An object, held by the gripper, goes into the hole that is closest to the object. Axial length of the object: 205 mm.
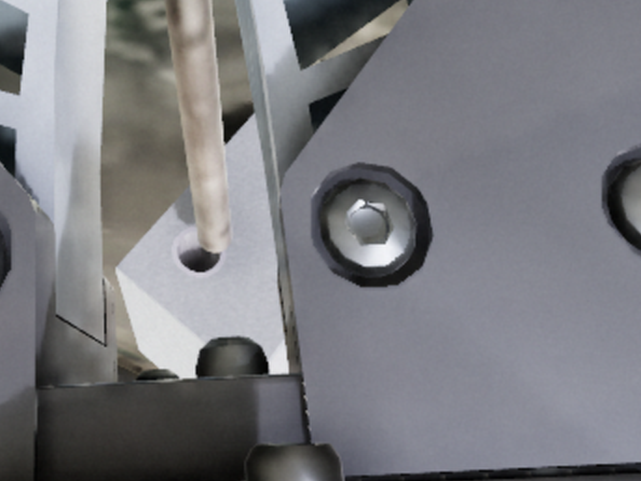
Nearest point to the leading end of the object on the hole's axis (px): x=195, y=233
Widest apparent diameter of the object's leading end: 35 px
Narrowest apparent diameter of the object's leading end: 33 px

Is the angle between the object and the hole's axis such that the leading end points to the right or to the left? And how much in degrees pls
0 degrees
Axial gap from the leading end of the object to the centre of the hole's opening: 8.5 mm
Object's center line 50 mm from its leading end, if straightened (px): x=197, y=104
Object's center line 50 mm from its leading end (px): x=195, y=102
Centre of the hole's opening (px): x=198, y=251
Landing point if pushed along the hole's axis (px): x=217, y=256

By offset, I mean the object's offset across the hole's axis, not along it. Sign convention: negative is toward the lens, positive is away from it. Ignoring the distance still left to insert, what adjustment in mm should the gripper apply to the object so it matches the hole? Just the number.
1.6

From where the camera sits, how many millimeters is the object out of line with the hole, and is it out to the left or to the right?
3.9 mm, to the right

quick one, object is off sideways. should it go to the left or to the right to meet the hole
to the left
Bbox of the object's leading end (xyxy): [197, 221, 232, 254]
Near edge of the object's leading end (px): x=217, y=254
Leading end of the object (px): x=215, y=237
